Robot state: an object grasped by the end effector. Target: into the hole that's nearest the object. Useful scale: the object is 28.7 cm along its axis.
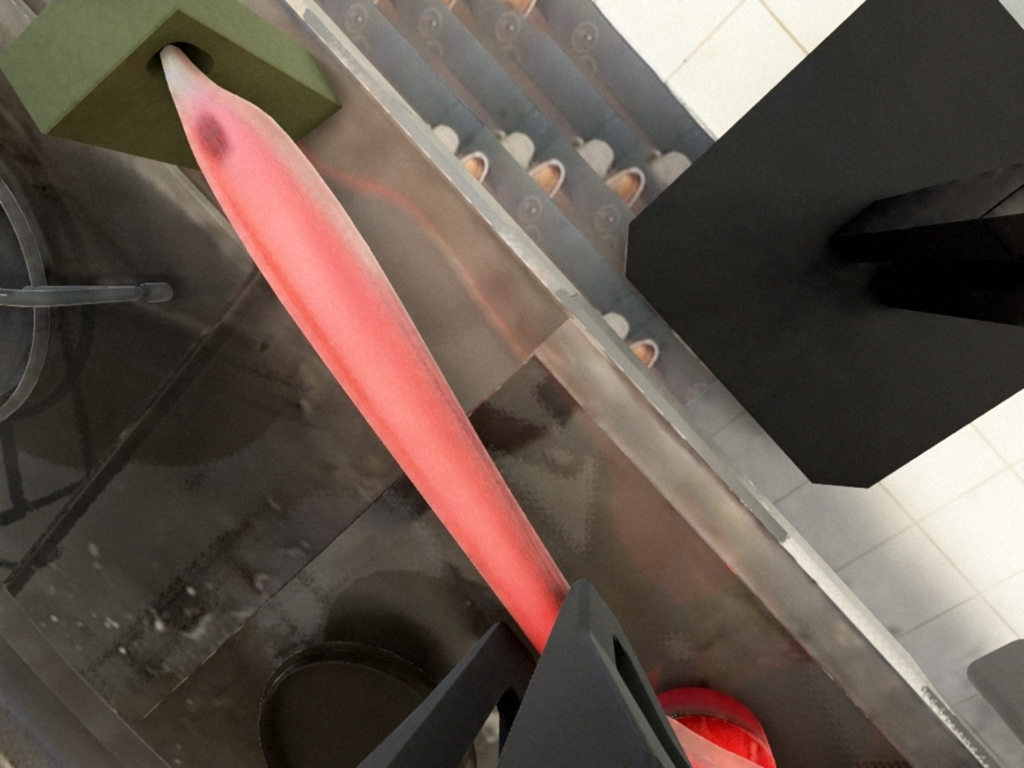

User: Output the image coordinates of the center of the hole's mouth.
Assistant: [181, 65]
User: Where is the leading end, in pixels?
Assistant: [170, 53]
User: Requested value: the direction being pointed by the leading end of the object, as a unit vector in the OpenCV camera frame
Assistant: [-0.55, -0.83, -0.06]
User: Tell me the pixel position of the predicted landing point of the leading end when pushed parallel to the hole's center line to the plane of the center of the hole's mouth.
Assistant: [167, 48]
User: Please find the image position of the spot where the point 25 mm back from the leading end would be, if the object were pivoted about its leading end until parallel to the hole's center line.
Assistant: [230, 153]
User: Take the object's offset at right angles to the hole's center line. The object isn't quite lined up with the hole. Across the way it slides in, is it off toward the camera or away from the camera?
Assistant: toward
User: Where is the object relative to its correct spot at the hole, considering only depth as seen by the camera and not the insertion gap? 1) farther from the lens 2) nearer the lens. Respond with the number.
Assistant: 2
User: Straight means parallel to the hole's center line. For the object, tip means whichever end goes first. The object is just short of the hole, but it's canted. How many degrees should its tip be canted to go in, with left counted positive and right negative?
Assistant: -3.2°
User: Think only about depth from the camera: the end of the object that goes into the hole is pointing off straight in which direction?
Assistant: Away from the camera
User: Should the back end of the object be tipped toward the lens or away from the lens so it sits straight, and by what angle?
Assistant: Away from the lens, 2.8°
